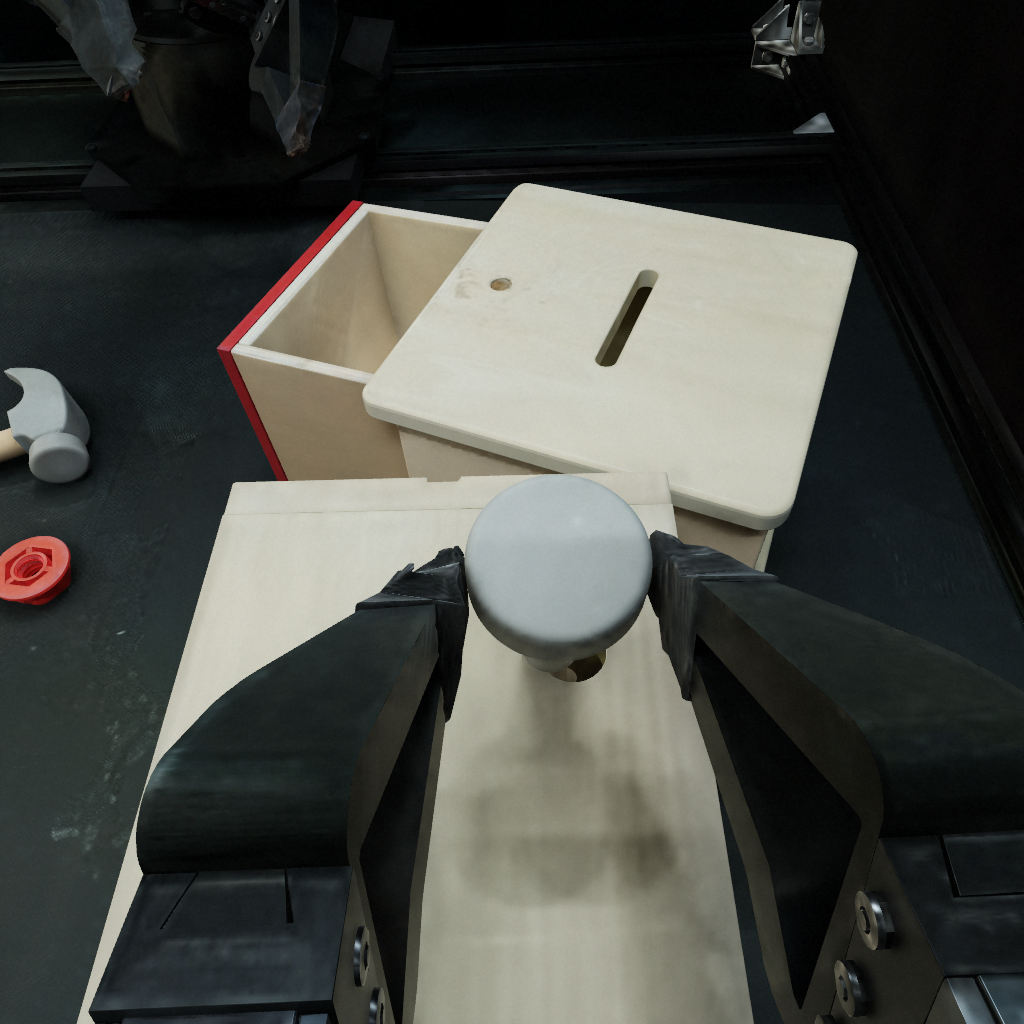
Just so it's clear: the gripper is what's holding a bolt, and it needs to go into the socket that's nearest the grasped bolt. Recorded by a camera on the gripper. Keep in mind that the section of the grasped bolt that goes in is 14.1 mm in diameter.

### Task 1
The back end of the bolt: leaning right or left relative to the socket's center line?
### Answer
Right

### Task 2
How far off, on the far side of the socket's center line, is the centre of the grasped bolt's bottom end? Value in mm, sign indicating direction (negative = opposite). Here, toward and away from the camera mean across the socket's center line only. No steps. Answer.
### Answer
0.3

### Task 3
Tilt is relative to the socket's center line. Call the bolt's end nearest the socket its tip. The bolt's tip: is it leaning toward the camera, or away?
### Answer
away

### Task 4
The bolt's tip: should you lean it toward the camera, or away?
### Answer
toward
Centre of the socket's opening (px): (572, 650)
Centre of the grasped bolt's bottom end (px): (549, 644)
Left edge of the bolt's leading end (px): (521, 643)
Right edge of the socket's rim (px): (606, 651)
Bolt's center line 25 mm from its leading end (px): (553, 610)
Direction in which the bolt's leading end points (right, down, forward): [0.01, 0.44, 0.90]
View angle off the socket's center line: 28 degrees
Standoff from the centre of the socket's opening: 2.2 mm
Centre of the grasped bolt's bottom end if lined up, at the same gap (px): (572, 646)
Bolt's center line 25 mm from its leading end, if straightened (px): (549, 589)
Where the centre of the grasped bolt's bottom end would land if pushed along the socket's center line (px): (549, 649)
